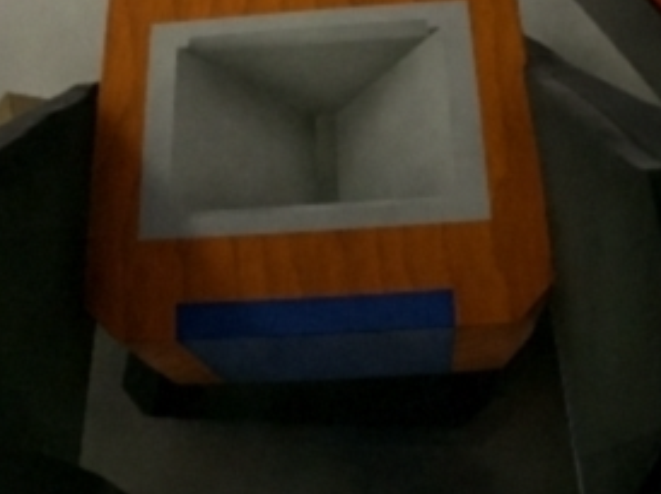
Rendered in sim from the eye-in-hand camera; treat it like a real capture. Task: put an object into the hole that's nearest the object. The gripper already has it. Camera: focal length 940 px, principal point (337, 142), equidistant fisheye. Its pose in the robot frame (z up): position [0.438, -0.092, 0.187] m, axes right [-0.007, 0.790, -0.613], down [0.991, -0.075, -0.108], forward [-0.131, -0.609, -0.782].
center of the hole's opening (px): (315, 253)
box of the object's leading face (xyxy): [148, 28, 532, 384]
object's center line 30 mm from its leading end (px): (310, 120)
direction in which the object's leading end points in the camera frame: [0.09, 0.41, 0.91]
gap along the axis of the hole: 10.6 mm
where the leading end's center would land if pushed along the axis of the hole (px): (341, 229)

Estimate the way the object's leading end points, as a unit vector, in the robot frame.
[0.29, -0.51, -0.81]

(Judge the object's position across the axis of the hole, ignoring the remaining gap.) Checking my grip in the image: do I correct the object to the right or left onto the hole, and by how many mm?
Left, 5.8 mm

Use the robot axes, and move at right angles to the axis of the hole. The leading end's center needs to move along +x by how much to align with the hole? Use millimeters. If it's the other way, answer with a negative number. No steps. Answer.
4.3

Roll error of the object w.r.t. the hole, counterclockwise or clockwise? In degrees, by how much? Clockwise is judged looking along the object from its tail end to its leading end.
counterclockwise, 5°

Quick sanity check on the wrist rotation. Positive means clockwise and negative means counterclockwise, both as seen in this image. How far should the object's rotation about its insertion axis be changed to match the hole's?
5°

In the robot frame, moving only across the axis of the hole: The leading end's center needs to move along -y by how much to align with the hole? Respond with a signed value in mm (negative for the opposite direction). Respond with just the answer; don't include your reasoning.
2.7

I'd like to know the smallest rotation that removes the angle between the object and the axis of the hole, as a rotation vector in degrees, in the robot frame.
[4, -9, 7]

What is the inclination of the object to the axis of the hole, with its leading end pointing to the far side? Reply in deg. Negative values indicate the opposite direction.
12

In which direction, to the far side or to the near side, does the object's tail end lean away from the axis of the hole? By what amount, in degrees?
near side, 12°

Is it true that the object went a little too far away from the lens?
Yes

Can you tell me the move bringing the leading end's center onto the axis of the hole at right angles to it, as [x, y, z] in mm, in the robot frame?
[4.3, -2.7, 4.0]
